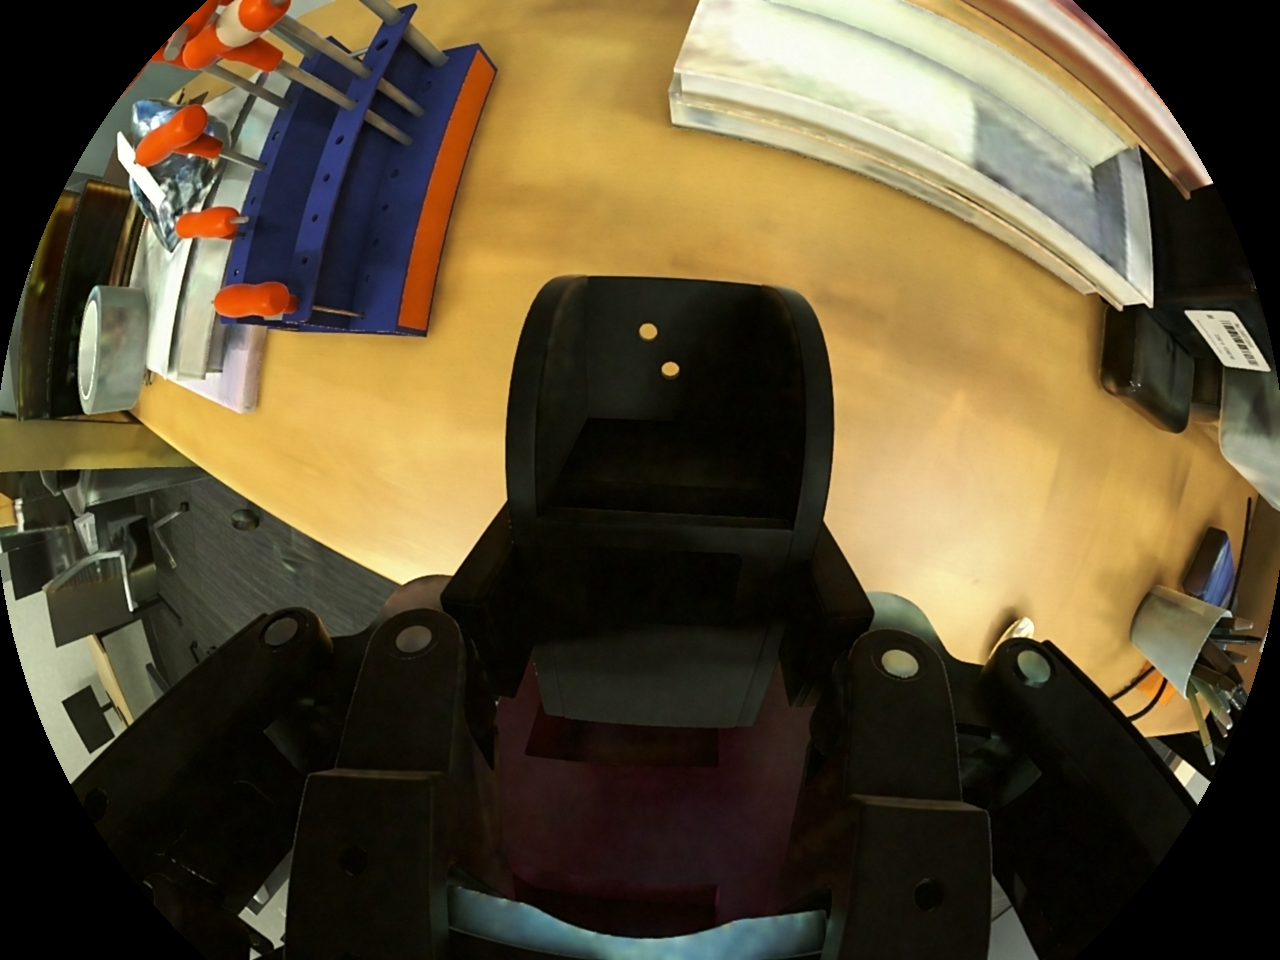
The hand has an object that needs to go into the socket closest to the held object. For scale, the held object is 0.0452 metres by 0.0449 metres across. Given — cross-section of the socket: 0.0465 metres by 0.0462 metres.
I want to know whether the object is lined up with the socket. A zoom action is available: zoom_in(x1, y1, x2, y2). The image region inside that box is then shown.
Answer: zoom_in(460, 120, 1250, 910)
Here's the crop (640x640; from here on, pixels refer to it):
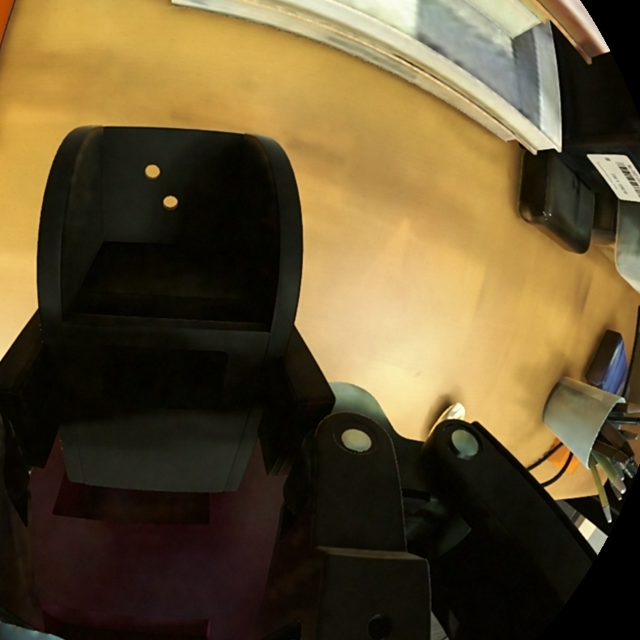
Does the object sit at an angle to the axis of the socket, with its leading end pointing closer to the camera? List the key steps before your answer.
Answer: If it were straight, the object would be seen about 42° from end-on
It's seen about 41° from end-on
Its back end leans 42 - 41 = 1° closer to the camera, so its leading end points farther from the camera
=> no
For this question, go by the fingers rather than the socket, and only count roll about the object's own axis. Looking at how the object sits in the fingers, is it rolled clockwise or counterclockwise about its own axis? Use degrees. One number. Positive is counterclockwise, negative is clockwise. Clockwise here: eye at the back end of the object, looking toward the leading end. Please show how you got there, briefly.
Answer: Across its leading end, its midline runs from [83, 422] to [229, 430]
Square in the fingers, that would run from [83, 422] to [230, 431]
So it's rolled about 1° counterclockwise
=> 1
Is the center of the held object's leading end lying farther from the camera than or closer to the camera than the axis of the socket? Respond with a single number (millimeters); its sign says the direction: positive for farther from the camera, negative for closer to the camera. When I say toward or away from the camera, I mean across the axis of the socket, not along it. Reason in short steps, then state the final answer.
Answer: Leading end at [156, 428], socket at [137, 459]
Gap along the axis ≈ 11.8 mm
Pushed straight in, it lands at [160, 451]
Its miss has a component of 3.9 px farther from the camera
Scale that way ≈ 2.38 px/mm
Offset = 3.9 / 2.38 = 1.6 mm
=> 1.6
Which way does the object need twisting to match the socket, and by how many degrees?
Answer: Clockwise, 2°
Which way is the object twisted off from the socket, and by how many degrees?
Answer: Counterclockwise, 2°
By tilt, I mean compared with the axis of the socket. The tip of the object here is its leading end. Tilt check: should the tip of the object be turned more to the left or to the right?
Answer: right
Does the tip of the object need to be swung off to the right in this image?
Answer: Yes.
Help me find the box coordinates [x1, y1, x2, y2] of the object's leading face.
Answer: [68, 375, 238, 492]
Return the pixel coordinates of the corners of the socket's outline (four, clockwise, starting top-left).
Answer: [85, 408], [208, 407], [211, 523], [51, 514]
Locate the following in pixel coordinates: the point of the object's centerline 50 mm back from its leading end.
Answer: [167, 278]
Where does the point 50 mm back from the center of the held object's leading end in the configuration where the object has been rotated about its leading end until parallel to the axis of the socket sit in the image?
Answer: [135, 278]
